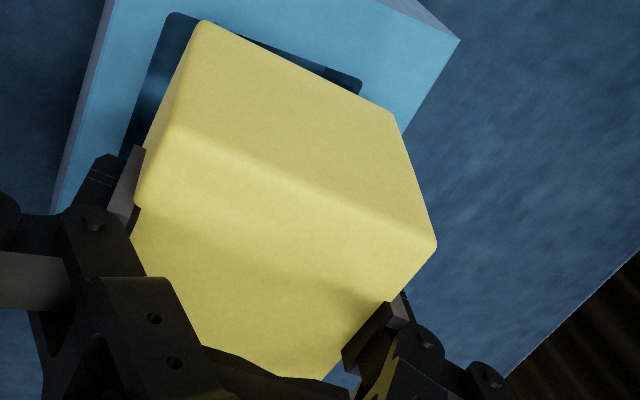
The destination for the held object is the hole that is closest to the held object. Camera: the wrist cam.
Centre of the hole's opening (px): (235, 135)
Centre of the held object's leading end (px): (256, 149)
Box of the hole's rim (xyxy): [106, 7, 365, 227]
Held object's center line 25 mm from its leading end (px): (253, 190)
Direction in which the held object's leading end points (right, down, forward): [-0.05, -0.59, 0.81]
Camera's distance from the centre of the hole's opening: 20.6 cm
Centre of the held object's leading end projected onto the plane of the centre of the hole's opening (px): (251, 135)

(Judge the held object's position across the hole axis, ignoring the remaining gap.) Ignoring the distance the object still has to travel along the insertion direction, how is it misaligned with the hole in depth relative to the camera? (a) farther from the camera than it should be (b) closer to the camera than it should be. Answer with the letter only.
a

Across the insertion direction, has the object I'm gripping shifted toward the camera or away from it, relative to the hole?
It has shifted away from the camera.

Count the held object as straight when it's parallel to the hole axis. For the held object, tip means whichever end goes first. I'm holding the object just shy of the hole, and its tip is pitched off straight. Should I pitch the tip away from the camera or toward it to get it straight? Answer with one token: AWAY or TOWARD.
TOWARD

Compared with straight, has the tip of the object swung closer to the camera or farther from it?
farther

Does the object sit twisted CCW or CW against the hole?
It sits twisted 2.6° CW.

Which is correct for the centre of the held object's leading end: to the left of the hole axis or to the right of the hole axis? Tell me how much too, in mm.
5.7 mm right

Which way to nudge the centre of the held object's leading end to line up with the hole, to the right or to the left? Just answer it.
Left
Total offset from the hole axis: 5.9 mm
